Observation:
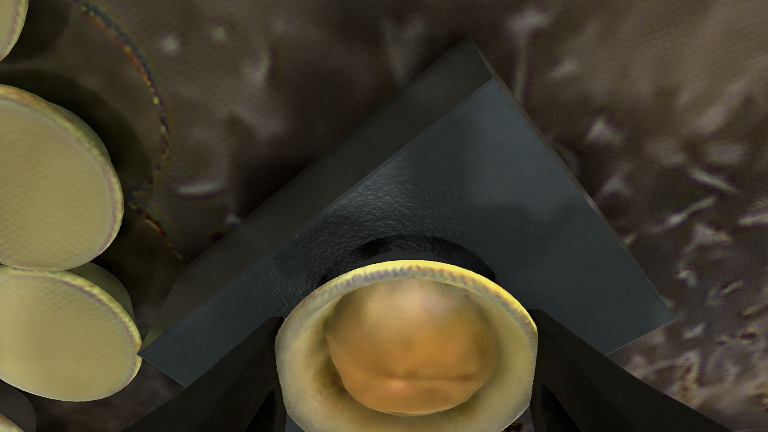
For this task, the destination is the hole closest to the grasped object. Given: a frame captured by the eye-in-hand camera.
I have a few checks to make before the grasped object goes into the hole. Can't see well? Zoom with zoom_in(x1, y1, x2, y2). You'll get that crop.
zoom_in(210, 12, 630, 432)
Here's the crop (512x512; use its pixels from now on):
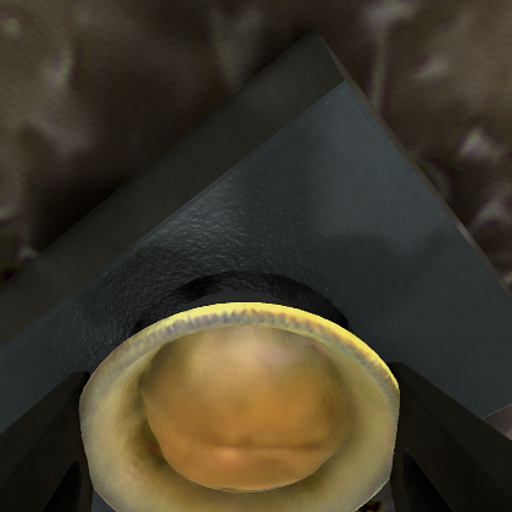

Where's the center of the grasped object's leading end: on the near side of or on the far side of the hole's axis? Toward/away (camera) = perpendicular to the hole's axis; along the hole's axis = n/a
Near side

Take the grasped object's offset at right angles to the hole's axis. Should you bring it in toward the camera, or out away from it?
Out away from it

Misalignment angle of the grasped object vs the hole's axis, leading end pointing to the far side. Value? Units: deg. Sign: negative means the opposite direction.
+1

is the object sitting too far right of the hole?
no

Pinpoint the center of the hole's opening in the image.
(241,369)

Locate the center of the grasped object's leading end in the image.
(236,359)

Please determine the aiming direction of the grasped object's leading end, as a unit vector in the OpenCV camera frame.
[0.01, -0.50, 0.87]

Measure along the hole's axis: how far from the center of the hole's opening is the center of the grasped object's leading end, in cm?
0.23 cm

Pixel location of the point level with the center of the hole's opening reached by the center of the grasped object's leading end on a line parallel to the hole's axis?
(236,351)

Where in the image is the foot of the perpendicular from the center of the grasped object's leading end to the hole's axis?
(241,377)

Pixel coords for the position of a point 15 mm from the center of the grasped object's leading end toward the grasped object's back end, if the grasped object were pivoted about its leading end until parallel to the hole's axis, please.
(239,417)
